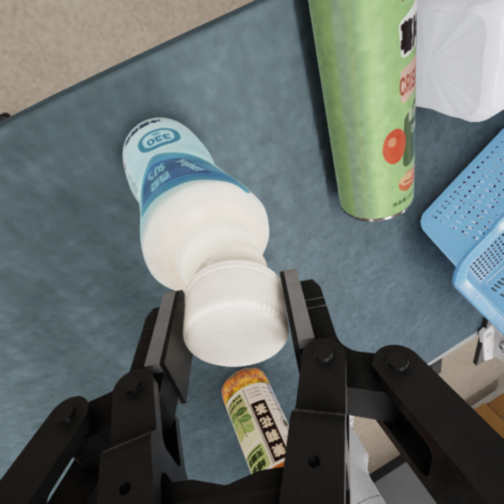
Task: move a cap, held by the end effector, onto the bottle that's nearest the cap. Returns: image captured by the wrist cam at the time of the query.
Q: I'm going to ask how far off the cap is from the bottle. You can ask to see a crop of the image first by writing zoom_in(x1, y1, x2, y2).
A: zoom_in(150, 230, 310, 390)
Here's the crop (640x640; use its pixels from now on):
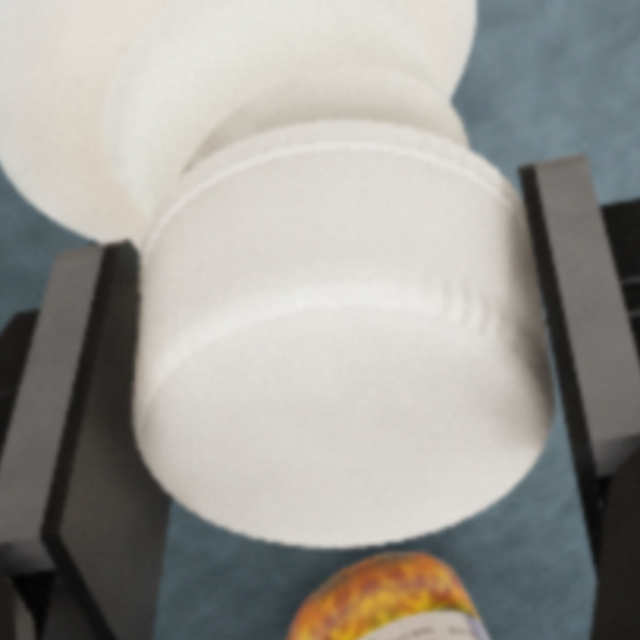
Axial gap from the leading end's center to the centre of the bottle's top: 9.9 mm
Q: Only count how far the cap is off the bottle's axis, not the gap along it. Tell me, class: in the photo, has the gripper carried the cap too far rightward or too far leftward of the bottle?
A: It has carried it too far leftward.
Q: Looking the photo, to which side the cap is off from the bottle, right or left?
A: Left
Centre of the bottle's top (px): (323, 202)
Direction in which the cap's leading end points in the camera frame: [-0.07, -0.66, 0.75]
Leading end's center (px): (340, 263)
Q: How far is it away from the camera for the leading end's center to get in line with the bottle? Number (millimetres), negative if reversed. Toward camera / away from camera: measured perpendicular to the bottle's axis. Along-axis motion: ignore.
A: 0.8
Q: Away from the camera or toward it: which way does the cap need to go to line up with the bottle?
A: away
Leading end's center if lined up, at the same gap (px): (356, 261)
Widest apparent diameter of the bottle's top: 322 px
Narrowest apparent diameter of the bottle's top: 234 px
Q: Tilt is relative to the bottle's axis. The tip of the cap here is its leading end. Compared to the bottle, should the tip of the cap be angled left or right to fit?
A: Left.
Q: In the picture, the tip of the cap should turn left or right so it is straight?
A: left
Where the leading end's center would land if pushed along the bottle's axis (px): (308, 204)
